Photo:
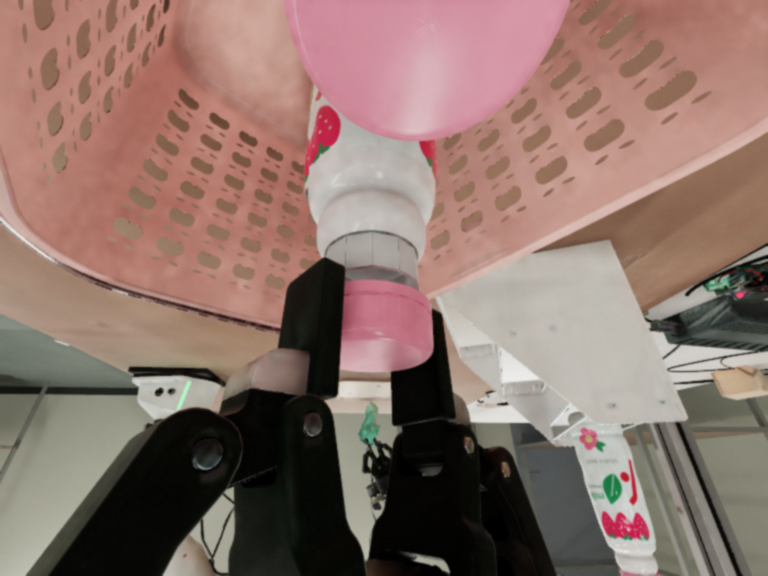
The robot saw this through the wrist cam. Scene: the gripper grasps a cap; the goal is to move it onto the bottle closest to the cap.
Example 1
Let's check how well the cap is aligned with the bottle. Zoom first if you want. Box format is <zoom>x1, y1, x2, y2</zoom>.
<zoom>240, 170, 440, 370</zoom>
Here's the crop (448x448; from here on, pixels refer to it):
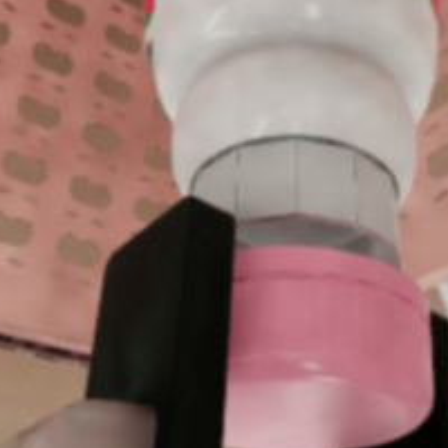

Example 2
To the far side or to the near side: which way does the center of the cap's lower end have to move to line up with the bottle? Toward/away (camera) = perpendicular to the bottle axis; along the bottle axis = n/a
Far side

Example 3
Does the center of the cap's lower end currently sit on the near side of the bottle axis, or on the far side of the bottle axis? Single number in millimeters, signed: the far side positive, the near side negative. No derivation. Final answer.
-3.5

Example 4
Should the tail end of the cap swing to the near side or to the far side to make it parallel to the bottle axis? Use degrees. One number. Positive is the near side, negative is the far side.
+1

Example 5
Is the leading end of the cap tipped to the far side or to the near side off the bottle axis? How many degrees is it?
Near side, 1°

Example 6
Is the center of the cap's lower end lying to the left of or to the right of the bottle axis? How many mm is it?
Left, 0.1 mm
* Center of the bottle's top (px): [294, 273]
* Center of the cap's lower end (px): [293, 313]
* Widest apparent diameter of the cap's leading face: 272 px
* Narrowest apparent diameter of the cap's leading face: 116 px
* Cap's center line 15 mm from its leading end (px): [290, 411]
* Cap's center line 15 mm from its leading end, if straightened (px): [292, 410]
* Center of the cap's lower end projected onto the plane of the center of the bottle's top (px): [294, 262]
